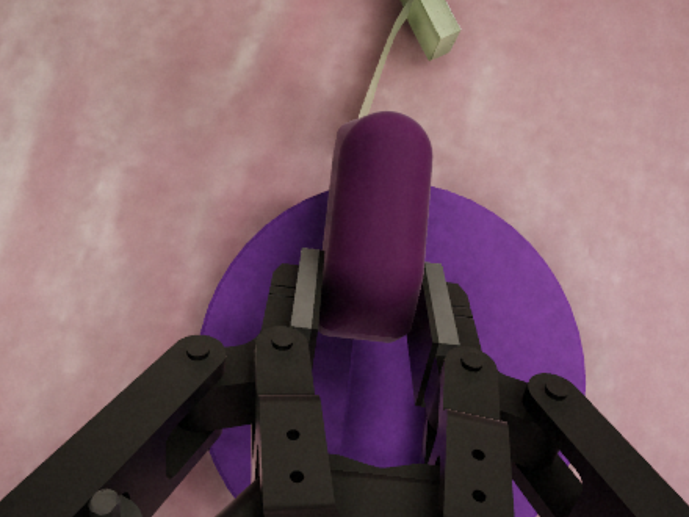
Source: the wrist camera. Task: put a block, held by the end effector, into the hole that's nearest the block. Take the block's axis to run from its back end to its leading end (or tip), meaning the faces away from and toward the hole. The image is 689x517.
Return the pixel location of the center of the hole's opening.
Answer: [393, 371]
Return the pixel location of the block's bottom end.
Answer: [366, 239]
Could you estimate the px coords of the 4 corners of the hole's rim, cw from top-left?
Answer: [361, 268], [445, 279], [426, 479], [338, 468]
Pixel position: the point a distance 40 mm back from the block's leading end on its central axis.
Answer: [385, 201]
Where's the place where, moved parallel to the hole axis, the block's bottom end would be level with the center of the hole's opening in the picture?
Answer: [362, 245]
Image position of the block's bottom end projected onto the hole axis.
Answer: [399, 372]
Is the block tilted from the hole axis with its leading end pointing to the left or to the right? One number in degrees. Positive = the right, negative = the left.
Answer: 0
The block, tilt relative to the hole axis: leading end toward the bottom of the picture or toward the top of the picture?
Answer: down
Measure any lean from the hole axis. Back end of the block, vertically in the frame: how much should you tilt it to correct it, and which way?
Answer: 4°, down
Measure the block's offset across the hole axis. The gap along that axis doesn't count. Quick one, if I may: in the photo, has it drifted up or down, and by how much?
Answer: Up, 41.7 mm
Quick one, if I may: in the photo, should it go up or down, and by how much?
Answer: Down, 41.7 mm
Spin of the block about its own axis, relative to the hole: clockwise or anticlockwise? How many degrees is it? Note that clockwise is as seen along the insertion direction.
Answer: anticlockwise, 1°
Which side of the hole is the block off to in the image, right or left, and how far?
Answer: Left, 9.7 mm
